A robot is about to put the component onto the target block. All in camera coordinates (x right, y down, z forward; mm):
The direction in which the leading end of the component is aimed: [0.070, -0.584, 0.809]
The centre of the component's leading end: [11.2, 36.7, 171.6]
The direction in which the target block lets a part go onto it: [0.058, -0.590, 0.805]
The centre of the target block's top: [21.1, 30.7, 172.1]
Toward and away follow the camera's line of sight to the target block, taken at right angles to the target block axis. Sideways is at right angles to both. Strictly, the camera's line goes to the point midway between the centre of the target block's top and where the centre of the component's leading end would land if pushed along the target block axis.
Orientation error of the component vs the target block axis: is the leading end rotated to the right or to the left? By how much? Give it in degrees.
1° right
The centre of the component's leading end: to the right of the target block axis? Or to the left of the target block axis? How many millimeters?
10 mm left
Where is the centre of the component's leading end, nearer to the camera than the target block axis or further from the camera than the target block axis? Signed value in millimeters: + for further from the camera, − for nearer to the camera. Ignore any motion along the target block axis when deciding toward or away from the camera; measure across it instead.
4
